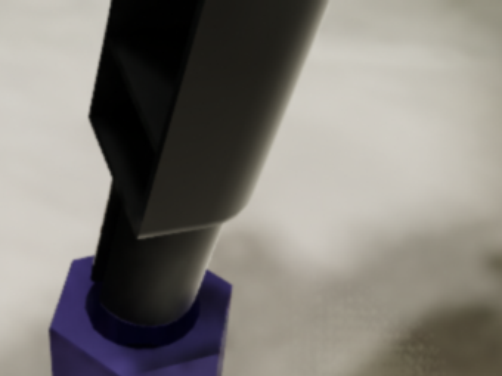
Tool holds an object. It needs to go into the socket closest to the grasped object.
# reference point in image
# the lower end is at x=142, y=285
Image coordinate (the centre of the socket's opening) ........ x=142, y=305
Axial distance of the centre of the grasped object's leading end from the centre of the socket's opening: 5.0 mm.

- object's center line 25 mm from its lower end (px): x=168, y=202
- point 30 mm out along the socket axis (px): x=145, y=194
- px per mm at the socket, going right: 4.9
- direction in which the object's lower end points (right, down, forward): [-0.18, 0.56, 0.81]
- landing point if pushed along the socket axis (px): x=142, y=302
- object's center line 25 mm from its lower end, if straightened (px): x=145, y=192

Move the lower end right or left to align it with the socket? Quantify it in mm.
0.1 mm right

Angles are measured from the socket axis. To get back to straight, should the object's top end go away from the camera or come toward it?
Away

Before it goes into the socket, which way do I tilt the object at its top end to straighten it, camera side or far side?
Far side

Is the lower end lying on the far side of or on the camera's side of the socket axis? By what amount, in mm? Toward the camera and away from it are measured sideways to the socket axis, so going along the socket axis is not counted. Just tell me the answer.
0.7 mm to the far side

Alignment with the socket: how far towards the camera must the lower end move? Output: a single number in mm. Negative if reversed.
0.7

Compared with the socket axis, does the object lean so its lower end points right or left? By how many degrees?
10° left

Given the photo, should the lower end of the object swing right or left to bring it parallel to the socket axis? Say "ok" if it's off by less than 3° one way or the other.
right
